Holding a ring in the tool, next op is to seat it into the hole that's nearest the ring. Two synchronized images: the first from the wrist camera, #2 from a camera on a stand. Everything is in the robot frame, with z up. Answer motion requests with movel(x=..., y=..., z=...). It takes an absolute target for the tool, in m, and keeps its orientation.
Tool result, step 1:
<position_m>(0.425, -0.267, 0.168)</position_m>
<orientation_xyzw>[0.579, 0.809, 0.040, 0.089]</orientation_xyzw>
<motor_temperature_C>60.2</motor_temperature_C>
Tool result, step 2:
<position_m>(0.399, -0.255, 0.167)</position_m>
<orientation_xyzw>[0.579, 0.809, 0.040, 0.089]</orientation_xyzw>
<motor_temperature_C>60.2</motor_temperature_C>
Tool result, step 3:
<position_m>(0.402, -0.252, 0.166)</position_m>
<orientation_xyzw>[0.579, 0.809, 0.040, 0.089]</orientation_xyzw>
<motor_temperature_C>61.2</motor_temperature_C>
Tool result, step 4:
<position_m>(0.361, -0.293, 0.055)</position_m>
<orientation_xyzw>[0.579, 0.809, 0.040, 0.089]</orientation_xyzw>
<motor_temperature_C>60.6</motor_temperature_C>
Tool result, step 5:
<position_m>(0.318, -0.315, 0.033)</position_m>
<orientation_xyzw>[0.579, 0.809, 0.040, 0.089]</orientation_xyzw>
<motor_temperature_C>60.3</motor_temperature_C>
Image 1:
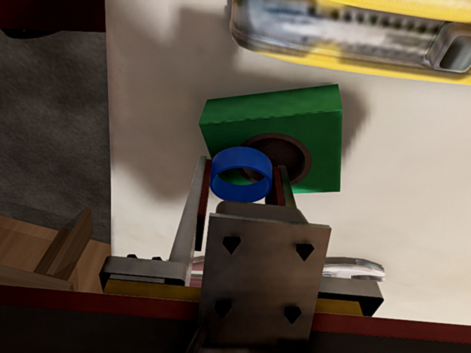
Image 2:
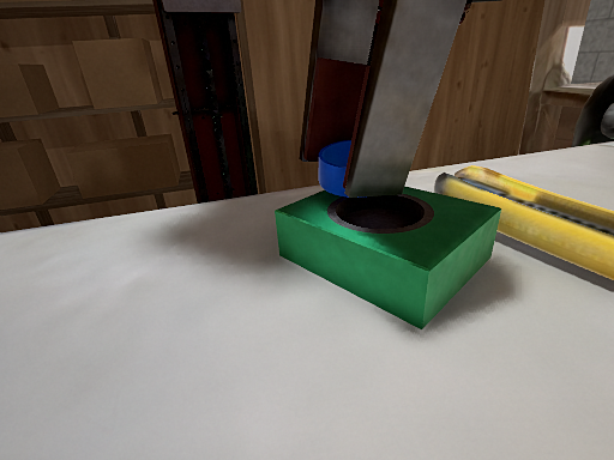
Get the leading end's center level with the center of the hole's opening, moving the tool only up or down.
movel(x=0.318, y=-0.315, z=0.025)
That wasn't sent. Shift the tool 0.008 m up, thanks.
movel(x=0.318, y=-0.315, z=0.041)
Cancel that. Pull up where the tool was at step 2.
(0.399, -0.255, 0.167)
